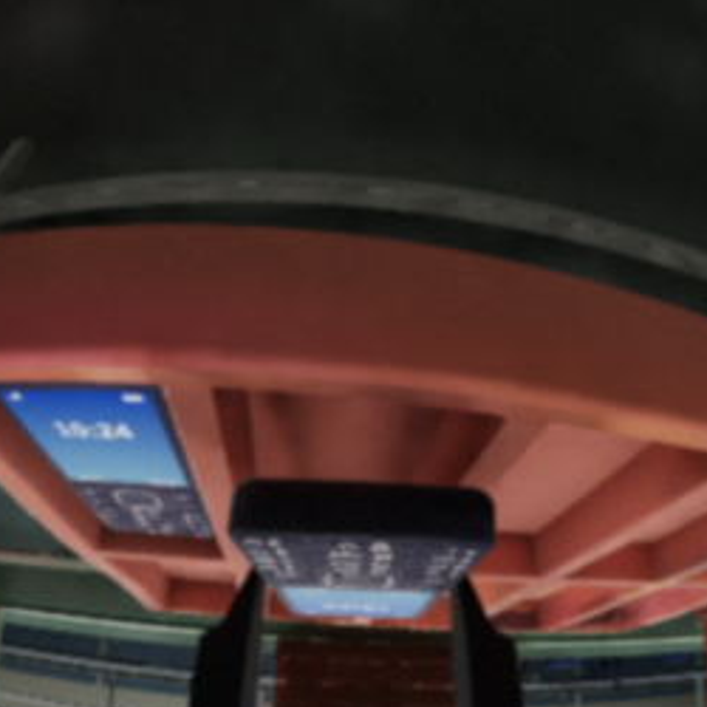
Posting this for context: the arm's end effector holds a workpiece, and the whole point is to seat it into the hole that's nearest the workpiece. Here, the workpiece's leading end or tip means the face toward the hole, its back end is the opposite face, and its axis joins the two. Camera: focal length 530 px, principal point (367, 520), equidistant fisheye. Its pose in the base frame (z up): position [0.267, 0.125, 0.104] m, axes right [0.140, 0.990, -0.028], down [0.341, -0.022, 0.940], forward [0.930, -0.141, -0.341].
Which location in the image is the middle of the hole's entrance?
(335, 513)
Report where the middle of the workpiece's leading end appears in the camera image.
(359, 552)
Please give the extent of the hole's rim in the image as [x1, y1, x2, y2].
[211, 386, 508, 571]
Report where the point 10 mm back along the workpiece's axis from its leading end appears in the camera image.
(358, 583)
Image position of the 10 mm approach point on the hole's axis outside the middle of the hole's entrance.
(333, 542)
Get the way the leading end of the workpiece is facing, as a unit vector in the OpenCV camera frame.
[0.03, -0.95, 0.30]
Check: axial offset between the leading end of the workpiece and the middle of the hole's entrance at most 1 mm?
no
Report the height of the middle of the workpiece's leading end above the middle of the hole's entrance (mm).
13.7 mm
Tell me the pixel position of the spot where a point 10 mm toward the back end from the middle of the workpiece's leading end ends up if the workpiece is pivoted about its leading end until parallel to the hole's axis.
(358, 582)
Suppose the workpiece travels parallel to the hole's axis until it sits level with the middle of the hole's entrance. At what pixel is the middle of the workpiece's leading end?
(360, 511)
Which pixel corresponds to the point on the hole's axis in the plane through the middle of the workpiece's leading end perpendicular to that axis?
(333, 553)
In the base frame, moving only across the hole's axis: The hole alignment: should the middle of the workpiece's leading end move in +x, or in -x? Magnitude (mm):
Can't tell exactly from this view: probably between 1.0 mm -x and 9.0 mm +x. A closer look or another angle would help.
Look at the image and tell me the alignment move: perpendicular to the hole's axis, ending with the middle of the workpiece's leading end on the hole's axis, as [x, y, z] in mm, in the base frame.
[1.2, -8.7, 0.0]
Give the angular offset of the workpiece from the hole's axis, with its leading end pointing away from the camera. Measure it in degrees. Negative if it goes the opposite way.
-3
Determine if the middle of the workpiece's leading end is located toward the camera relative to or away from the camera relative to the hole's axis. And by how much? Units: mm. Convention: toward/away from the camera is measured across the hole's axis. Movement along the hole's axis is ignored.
Hard to tell from this view: probably between 7.0 mm toward and 4.0 mm away. I'd look again from closer, or from another side.
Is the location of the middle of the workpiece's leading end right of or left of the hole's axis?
right
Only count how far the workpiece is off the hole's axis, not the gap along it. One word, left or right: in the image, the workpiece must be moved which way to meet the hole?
left
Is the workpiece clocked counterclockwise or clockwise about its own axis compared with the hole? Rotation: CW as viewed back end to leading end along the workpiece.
counterclockwise
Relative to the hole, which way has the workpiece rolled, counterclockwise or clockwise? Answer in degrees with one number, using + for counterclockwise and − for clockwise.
6
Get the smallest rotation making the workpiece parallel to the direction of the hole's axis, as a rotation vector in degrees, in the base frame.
[-1, -3, 0]
